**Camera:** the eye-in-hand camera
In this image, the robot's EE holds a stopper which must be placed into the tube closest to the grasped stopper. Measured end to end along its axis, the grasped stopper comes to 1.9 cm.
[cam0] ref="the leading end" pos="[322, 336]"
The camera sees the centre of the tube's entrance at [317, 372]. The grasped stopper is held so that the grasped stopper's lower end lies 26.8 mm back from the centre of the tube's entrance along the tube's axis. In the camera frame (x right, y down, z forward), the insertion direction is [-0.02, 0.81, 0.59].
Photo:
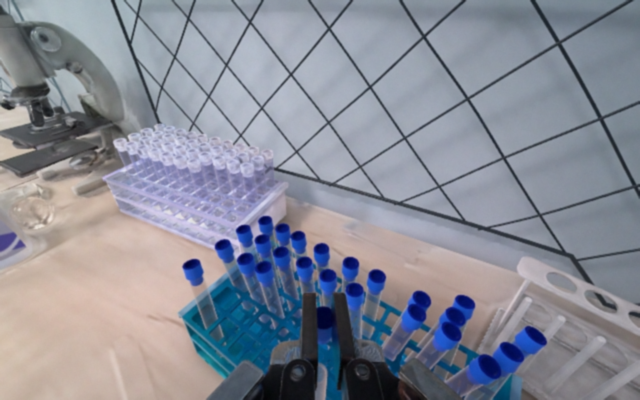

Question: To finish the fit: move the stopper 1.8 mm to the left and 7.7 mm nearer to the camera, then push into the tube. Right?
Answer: Yes. It's already straight, so go ahead.
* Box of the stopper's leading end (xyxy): [313, 327, 331, 345]
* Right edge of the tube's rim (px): [325, 373]
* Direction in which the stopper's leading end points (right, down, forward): [-0.03, 0.81, 0.58]
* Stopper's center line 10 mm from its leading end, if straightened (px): [322, 326]
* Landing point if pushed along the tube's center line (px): [320, 359]
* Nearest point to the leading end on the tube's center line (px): [318, 350]
